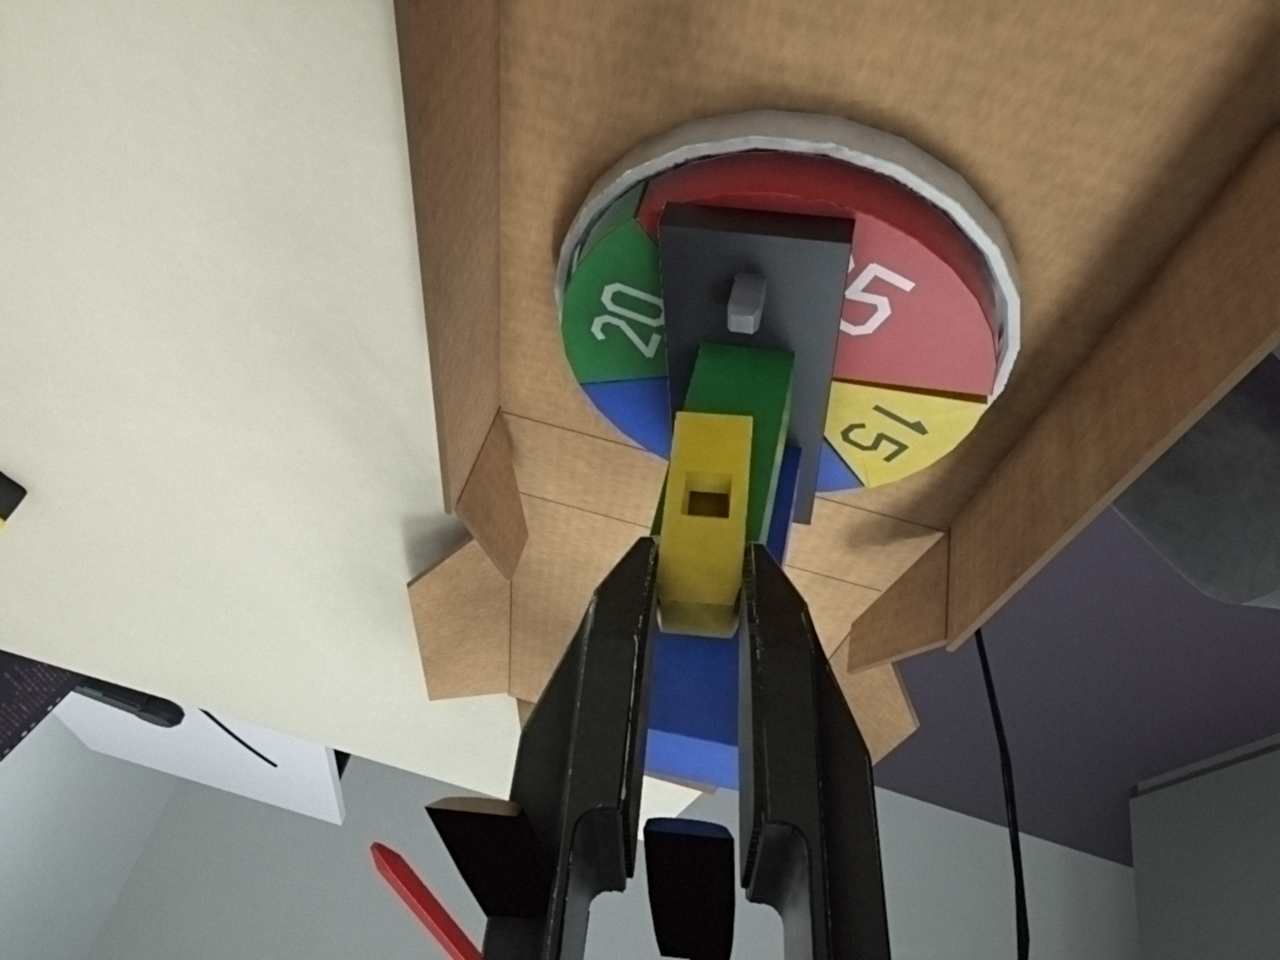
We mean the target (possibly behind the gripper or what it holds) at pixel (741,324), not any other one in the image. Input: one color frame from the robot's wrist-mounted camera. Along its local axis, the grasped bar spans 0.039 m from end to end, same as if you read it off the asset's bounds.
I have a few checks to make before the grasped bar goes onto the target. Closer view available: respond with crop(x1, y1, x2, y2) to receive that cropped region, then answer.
crop(540, 250, 920, 630)
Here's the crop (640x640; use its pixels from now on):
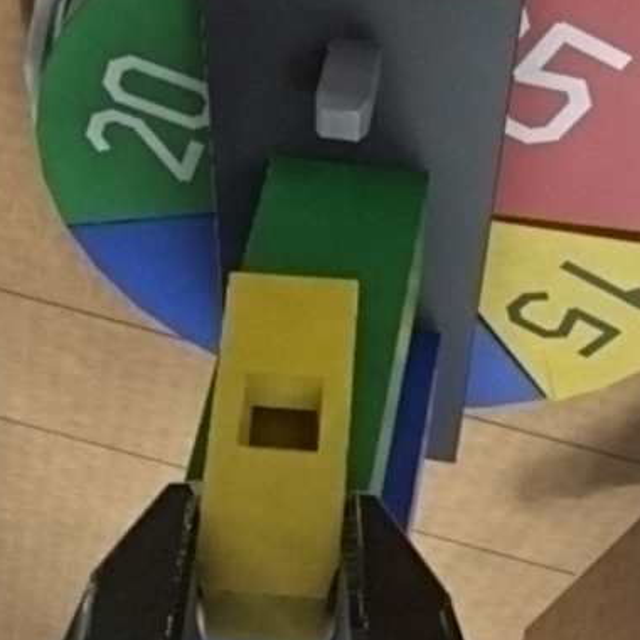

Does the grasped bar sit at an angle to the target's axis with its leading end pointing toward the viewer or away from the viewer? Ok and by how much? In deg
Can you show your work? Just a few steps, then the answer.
If it were straight, the grasped bar would be seen about 52° from end-on
It's seen about 51° from end-on
Its back end leans 52 - 51 = 1° toward the viewer, so its leading end points away from the viewer
Final answer: 1 deg away

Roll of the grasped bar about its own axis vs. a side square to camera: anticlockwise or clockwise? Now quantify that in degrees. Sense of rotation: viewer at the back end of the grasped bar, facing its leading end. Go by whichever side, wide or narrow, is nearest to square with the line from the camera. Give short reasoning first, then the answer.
Across its leading end, its midline runs from (230,310) to (355,318)
Square to the camera, that would run from (230,309) to (354,320)
So it's rolled about 2° anticlockwise
Final answer: 2 deg anticlockwise

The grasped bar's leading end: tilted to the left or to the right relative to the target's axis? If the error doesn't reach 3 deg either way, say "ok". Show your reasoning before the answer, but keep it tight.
Leading end at (292,314)
30 mm back along its center line: (270,545)
If it were straight, that would be at (237,542)
The difference has a component of 32.8 px to the right
At about 9.87 px/mm, that's 32.8 / 9.87 = 3.3 mm
Its back end leans asin(3.3 / 30) = 6° that way, so its leading end points to the left
Final answer: Left

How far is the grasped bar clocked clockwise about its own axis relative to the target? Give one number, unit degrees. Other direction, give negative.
2

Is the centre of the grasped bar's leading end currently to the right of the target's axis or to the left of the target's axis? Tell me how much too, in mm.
0.1 mm left

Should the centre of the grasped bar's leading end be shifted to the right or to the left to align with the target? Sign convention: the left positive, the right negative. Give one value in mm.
-0.1

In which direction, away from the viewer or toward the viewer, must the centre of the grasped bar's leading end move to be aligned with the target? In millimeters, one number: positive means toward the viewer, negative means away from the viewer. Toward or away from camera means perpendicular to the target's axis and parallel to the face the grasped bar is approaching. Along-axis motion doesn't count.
-0.5

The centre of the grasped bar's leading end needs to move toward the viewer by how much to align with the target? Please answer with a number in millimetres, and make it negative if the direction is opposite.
-0.5

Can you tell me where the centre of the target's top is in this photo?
(339,125)

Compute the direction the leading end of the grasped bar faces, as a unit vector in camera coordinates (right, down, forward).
[0.12, -0.81, 0.58]

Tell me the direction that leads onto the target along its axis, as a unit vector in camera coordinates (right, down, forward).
[0.23, -0.80, 0.56]

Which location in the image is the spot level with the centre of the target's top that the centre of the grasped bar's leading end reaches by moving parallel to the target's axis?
(339,122)

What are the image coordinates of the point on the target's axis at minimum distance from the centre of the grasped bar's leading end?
(292,317)
